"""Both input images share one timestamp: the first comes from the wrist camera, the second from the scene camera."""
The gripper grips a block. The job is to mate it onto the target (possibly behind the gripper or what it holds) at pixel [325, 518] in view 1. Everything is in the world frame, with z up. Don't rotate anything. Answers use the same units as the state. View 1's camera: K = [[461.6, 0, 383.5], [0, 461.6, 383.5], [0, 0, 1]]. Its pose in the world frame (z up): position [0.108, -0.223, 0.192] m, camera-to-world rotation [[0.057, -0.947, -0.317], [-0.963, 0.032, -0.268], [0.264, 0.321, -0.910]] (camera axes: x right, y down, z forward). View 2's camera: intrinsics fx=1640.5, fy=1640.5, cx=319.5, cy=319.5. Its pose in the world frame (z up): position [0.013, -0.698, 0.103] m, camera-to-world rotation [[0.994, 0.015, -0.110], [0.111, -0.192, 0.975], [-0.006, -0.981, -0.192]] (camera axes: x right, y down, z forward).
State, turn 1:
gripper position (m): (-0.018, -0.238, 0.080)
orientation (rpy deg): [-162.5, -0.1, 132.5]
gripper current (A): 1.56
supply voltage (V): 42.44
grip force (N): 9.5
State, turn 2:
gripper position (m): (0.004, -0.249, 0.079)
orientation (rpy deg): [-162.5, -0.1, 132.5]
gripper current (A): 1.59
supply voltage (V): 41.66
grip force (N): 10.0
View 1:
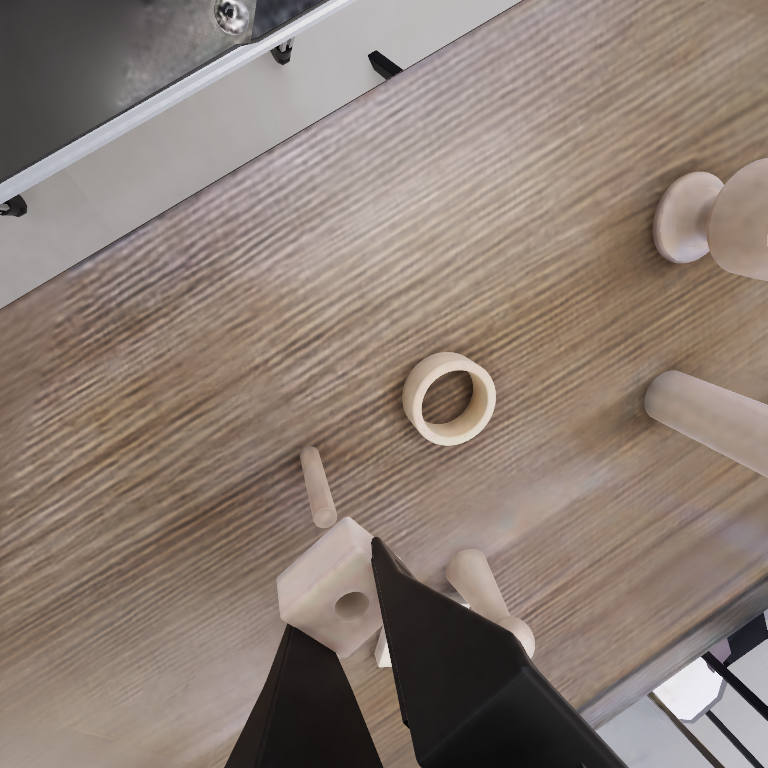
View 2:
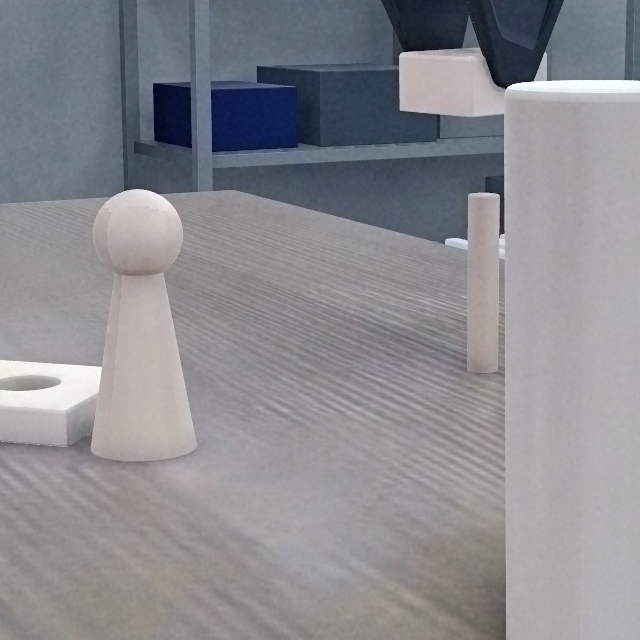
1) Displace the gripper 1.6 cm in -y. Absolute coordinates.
(0.004, -0.265, 0.079)
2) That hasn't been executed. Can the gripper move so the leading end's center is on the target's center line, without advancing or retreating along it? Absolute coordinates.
(0.007, -0.248, 0.079)
